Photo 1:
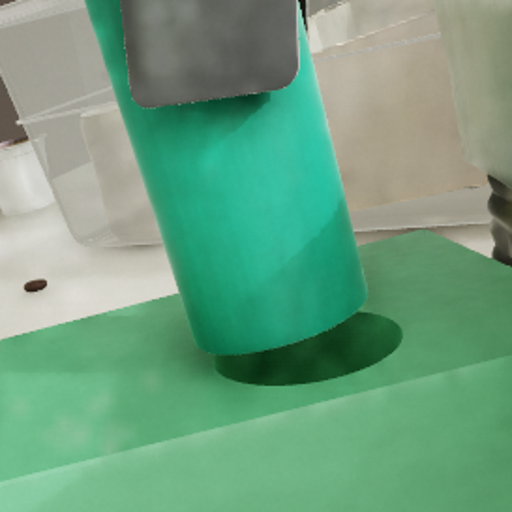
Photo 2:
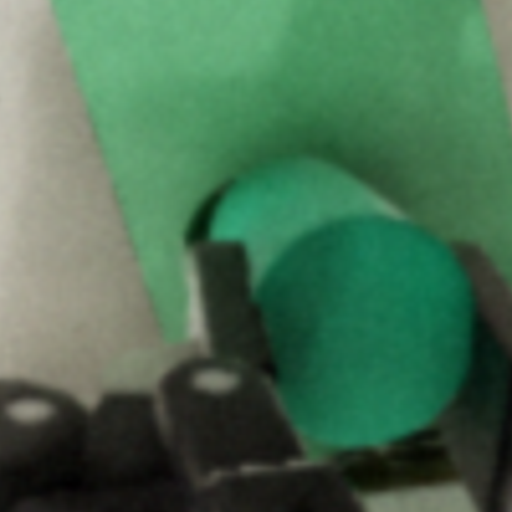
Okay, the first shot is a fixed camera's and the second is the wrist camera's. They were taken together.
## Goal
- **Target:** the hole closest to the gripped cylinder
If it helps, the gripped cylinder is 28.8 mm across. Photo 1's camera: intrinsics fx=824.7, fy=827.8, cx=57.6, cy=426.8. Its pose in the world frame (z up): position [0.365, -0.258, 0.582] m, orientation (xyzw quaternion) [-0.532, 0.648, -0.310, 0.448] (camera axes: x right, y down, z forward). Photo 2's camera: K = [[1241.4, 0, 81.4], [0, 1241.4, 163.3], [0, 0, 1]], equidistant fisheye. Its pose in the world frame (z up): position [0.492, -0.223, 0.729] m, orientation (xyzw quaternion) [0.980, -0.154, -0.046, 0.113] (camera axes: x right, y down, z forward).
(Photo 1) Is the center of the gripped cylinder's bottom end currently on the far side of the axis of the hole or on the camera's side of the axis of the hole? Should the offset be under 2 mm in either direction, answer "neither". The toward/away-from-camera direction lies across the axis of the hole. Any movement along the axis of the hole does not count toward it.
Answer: far side
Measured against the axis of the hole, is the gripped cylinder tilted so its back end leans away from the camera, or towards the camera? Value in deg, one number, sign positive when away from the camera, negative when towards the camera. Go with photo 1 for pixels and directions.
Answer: 2.2
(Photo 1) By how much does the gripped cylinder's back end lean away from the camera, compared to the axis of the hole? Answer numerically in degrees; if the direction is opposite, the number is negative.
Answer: 2.2
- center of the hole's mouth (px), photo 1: (304, 345)
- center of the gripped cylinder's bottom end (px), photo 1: (279, 318)
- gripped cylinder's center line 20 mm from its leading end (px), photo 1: (246, 202)
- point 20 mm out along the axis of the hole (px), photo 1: (287, 225)
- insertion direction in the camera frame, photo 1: [0.25, 0.88, 0.41]
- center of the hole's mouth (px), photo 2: (269, 256)
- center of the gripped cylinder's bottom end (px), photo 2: (294, 242)
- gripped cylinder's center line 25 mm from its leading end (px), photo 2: (318, 273)
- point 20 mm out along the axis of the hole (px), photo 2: (281, 295)
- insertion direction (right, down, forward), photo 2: [0.06, -0.24, 0.97]
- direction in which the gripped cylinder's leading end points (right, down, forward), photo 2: [0.03, -0.12, 0.99]
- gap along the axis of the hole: 3.9 mm
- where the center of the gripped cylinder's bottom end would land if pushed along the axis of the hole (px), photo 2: (291, 235)
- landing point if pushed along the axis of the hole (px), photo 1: (282, 340)
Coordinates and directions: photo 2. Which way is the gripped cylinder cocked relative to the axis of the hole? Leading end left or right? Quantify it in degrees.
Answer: 3.8° left
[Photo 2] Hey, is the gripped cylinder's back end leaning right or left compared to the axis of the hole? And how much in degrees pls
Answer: 3.8° right
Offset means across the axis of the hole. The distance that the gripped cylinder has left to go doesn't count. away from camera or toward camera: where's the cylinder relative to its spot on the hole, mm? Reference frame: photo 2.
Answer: toward camera, 2.2 mm
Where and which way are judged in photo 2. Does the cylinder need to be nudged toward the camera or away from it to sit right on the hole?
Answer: Away from it
